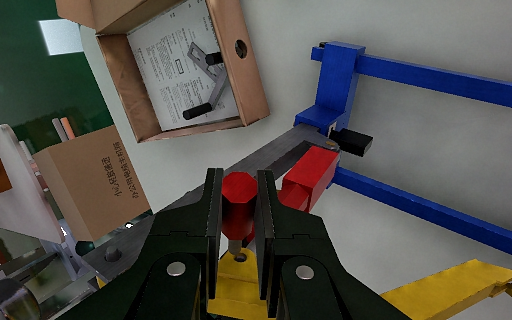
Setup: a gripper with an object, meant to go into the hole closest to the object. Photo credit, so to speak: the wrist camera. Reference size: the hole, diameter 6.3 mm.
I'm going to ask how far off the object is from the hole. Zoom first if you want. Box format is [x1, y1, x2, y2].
[160, 200, 280, 320]
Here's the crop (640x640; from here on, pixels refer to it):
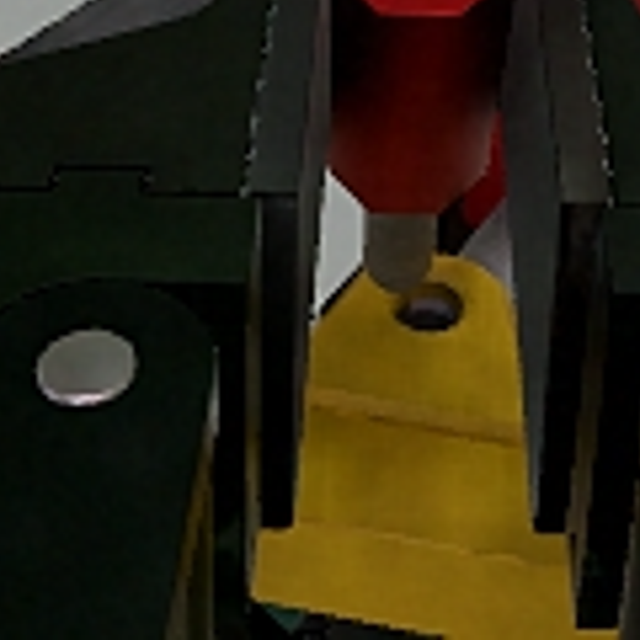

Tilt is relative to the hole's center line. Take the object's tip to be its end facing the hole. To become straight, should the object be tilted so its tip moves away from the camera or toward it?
It should be tilted so its tip moves toward the camera.

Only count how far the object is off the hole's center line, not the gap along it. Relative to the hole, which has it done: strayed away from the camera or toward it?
toward

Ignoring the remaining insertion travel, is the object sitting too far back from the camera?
No.
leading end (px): (397, 268)
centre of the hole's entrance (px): (429, 302)
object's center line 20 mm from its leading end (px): (404, 172)
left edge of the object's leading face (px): (366, 266)
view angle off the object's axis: 21 degrees
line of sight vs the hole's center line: 45 degrees
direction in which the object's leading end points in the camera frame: [-0.08, 0.59, 0.80]
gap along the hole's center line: 11.3 mm
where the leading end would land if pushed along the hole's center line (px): (390, 361)
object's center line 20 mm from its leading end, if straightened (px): (410, 85)
